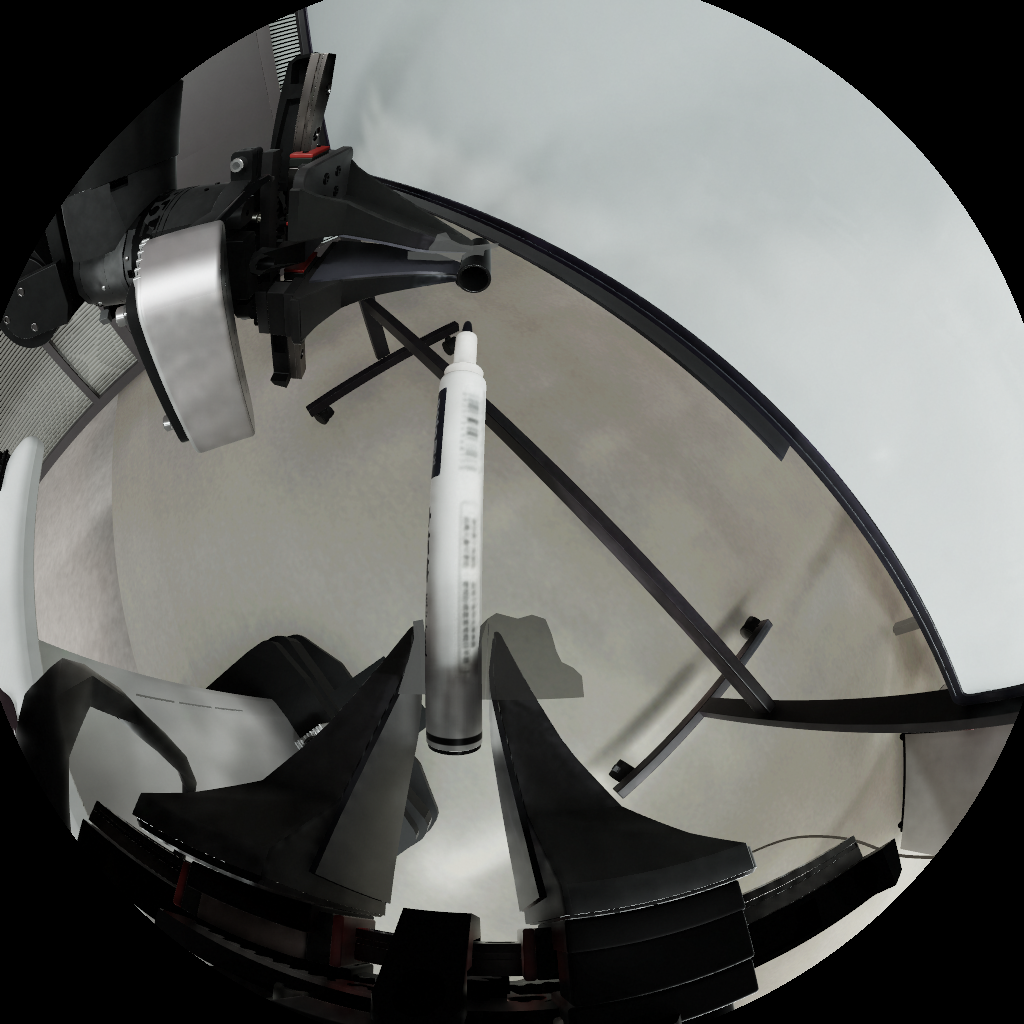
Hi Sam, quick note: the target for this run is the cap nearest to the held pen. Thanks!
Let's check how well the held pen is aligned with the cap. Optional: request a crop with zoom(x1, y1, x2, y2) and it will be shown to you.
zoom(390, 250, 540, 400)
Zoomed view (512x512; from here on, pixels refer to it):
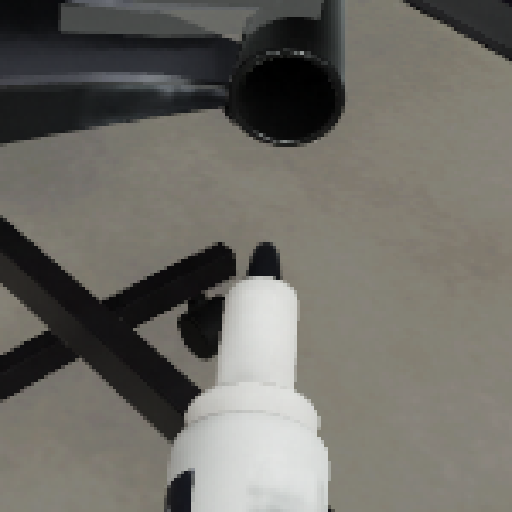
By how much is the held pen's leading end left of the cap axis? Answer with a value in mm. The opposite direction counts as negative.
0
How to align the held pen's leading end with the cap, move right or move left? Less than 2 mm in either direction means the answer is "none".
none
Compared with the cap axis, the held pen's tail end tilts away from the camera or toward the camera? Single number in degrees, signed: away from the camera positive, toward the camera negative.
+14.6
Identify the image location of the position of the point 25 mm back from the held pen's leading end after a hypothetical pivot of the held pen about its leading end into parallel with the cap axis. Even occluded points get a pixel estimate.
[247, 394]
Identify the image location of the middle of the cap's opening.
[285, 99]
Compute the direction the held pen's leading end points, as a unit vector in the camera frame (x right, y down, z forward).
[0.00, -0.98, 0.22]
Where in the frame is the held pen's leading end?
[266, 244]
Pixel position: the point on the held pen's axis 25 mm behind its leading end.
[250, 439]
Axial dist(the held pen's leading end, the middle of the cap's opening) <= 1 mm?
No
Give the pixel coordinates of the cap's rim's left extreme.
[237, 94]
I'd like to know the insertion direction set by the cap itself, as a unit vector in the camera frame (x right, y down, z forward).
[-0.01, -0.89, 0.46]
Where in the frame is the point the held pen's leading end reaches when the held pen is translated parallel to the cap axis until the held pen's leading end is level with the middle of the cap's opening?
[286, 110]
